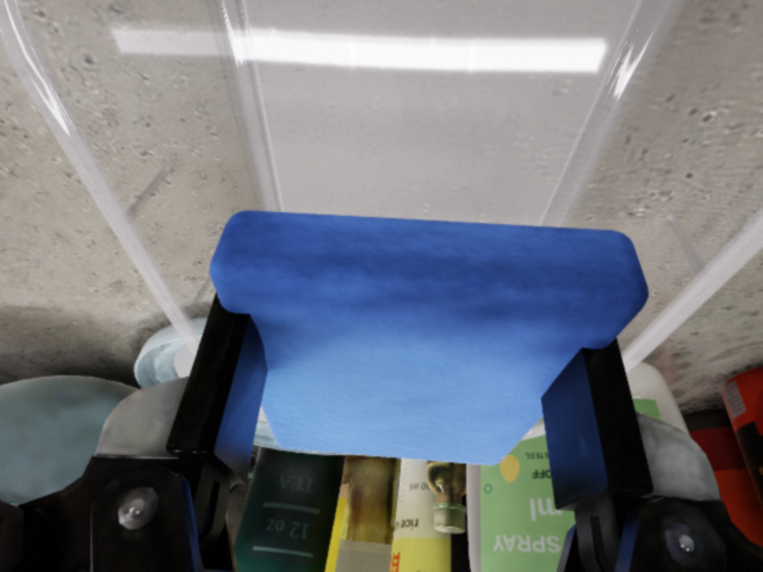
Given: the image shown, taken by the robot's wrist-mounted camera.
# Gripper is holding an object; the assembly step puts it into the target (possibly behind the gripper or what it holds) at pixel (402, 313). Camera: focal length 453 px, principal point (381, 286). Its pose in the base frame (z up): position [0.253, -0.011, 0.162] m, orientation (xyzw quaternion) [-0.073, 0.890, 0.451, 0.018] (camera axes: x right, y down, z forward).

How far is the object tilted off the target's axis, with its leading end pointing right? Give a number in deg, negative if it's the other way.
-1
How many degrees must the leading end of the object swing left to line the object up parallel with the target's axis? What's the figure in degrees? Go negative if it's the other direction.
-1
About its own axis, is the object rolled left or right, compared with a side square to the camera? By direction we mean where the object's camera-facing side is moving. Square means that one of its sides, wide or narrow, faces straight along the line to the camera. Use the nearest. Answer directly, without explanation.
Right
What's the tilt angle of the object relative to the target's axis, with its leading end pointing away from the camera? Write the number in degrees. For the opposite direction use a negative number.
1
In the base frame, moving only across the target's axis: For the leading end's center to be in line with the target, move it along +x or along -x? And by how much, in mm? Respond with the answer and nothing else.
1.1 mm +x
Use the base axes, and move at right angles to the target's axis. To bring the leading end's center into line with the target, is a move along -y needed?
Yes
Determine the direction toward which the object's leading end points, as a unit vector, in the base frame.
[0.01, 0.02, -1.00]
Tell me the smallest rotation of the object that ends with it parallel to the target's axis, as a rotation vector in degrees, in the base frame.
[-1, 1, 0]
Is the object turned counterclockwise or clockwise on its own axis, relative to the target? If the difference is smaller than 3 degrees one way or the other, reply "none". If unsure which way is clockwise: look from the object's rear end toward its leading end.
none
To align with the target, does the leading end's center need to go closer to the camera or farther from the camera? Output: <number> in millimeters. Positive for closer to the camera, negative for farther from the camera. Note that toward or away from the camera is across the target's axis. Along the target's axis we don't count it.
6.2
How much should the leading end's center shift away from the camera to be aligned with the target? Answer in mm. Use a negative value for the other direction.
-6.2
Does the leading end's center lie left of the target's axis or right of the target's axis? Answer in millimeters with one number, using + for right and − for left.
0.5
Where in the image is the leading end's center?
(401, 339)
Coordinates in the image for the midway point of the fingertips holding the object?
(409, 277)
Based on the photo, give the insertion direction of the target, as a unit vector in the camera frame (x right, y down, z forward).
[0.10, -0.80, 0.59]
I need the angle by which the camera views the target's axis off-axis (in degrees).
57
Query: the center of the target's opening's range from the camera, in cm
11.1 cm
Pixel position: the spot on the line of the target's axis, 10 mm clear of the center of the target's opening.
(399, 349)
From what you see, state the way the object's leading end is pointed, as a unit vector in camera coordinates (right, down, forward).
[0.08, -0.79, 0.61]
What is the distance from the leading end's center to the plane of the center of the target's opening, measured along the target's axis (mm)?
3.8
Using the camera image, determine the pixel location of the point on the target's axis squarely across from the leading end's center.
(401, 326)
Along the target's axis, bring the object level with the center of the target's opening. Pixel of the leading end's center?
(402, 326)
